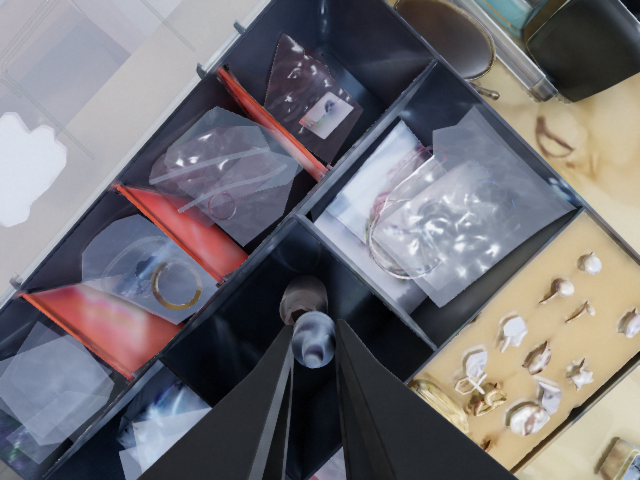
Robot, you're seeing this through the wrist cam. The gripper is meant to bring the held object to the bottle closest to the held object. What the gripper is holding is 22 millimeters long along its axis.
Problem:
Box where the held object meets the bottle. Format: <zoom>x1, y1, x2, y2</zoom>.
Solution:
<zoom>260, 280, 370, 390</zoom>
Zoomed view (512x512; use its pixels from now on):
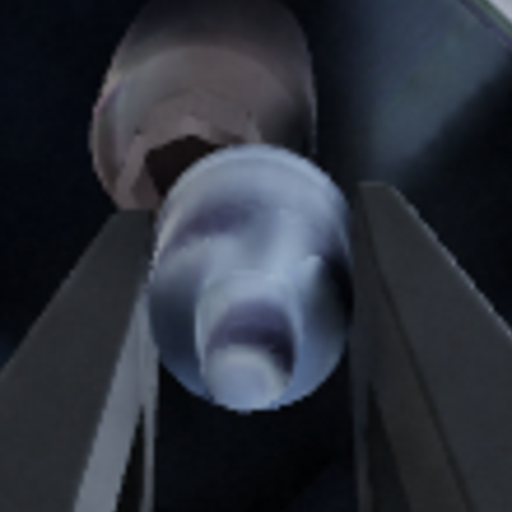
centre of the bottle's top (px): (189, 191)
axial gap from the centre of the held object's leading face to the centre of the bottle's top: 2.2 mm
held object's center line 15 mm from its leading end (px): (251, 325)
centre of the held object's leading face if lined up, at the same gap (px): (187, 201)
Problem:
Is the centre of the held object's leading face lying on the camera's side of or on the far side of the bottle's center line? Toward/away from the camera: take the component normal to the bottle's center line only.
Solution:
far side
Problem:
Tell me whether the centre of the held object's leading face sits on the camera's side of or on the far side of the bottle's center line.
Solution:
far side
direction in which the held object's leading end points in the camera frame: [0.01, -0.07, 1.00]
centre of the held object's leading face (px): (256, 243)
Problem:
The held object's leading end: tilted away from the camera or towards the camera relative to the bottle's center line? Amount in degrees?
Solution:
0.2° away
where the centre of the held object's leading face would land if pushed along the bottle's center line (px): (257, 232)
